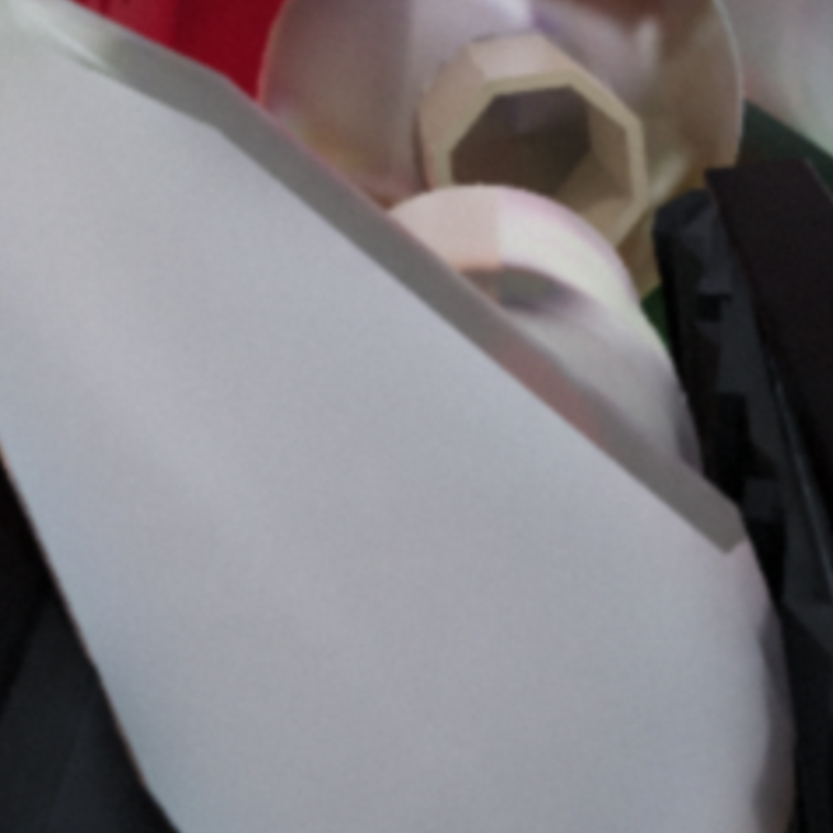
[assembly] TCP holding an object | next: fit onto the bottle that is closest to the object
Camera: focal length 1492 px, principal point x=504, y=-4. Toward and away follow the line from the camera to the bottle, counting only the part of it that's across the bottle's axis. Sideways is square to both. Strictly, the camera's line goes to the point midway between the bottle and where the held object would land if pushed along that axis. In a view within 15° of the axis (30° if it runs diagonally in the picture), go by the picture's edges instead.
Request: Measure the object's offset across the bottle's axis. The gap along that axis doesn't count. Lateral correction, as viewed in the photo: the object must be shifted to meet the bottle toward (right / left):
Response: Right

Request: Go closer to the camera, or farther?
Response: Closer.

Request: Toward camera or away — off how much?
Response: 1.9 mm away from the camera.

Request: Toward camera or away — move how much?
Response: 1.9 mm toward the camera.

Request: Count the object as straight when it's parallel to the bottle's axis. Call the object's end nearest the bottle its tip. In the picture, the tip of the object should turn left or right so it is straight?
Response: left

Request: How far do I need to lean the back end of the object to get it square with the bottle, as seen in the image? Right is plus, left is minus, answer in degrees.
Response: 5°
